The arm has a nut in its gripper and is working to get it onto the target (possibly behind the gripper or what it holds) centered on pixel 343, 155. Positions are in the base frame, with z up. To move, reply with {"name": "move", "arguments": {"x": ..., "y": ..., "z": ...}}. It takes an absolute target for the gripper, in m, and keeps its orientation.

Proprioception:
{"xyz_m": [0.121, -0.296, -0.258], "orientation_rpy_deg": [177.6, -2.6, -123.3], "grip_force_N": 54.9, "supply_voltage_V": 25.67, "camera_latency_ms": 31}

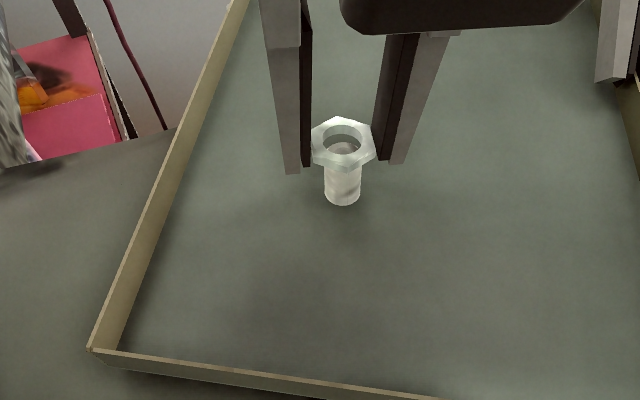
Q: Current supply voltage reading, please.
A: 25.67 V
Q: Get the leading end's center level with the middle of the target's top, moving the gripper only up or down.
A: {"name": "move", "arguments": {"x": 0.121, "y": -0.296, "z": -0.260}}
